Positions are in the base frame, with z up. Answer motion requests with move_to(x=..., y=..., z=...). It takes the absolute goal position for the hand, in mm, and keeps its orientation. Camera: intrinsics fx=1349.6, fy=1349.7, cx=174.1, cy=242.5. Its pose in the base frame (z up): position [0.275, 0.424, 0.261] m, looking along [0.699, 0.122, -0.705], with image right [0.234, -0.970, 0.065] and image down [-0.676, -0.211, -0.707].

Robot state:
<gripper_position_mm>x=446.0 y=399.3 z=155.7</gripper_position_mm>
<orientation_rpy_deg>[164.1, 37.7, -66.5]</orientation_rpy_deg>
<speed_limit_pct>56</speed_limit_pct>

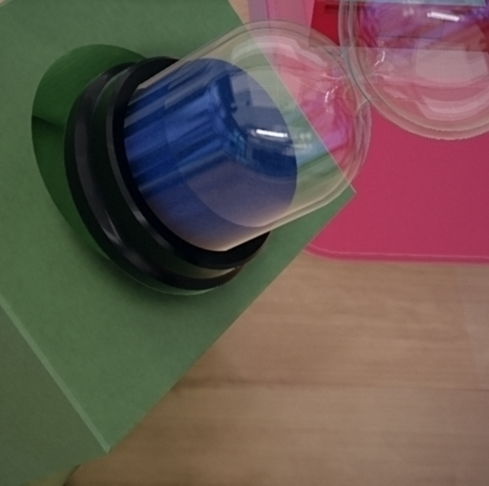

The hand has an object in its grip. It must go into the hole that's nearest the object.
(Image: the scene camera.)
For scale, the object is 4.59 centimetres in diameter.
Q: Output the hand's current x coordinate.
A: 446.0 mm
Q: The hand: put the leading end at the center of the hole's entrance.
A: move_to(x=451.9, y=405.6, z=155.2)
